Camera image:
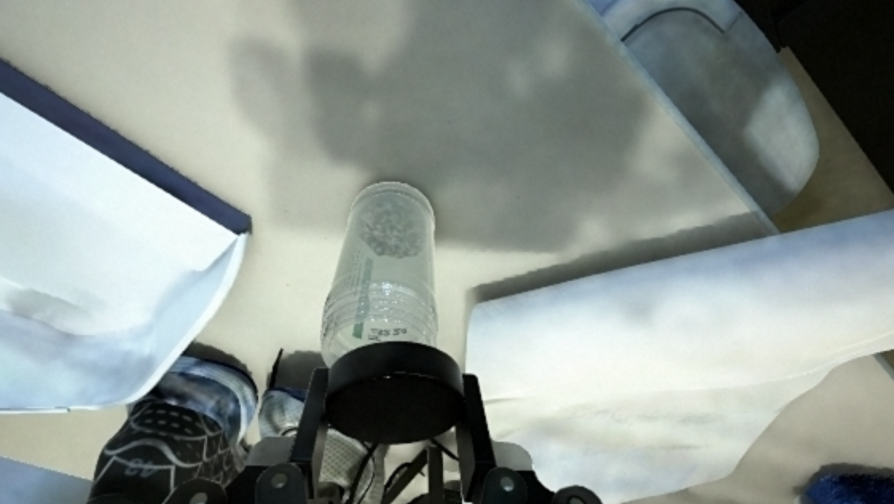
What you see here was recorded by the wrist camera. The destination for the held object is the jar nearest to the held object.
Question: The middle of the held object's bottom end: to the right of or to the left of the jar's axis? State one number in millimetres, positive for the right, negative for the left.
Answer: 8
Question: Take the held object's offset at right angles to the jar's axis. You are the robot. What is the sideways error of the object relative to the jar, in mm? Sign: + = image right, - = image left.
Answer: +8 mm
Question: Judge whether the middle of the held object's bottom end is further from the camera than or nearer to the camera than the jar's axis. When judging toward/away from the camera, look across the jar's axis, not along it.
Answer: further
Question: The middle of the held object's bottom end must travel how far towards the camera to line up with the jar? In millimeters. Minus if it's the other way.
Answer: 3
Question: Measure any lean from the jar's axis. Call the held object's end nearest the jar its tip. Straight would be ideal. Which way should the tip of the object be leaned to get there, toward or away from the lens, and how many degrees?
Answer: Away from the lens, 4°
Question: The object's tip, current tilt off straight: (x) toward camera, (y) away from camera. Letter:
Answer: x
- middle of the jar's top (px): (377, 356)
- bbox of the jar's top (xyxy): [321, 316, 433, 389]
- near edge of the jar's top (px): (379, 317)
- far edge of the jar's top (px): (375, 390)
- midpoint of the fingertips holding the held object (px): (395, 382)
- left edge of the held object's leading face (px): (327, 380)
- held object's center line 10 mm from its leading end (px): (395, 406)
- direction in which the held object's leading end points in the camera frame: [-0.05, -0.68, 0.73]
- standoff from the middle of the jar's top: 9 mm
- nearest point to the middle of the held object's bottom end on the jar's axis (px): (375, 375)
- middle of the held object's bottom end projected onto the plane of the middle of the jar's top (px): (396, 363)
